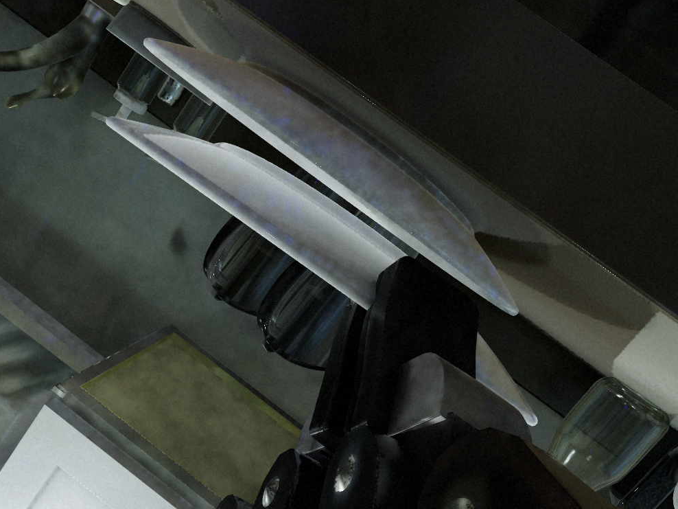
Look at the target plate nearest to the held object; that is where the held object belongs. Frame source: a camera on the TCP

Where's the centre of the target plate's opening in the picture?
(334, 188)

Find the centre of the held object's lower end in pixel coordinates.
(340, 237)

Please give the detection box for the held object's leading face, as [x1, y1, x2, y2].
[217, 139, 475, 324]

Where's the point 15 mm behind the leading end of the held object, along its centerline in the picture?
(322, 263)

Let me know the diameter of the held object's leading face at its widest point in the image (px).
314

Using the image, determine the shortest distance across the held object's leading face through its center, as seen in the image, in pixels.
39

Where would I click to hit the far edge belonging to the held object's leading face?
(329, 244)

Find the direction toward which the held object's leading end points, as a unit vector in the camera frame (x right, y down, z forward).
[0.58, -0.81, 0.08]

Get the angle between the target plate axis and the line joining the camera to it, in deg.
89

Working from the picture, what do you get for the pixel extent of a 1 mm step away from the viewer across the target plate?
0.1

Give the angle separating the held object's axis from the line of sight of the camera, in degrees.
83

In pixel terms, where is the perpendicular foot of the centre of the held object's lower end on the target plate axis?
(315, 215)

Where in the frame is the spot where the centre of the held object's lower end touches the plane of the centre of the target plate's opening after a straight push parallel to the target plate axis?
(362, 208)

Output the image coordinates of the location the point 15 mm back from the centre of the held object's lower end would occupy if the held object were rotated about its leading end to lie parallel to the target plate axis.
(322, 263)

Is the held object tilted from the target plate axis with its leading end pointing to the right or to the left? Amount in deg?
0°

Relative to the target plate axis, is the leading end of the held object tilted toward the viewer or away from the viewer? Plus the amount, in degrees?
11° away
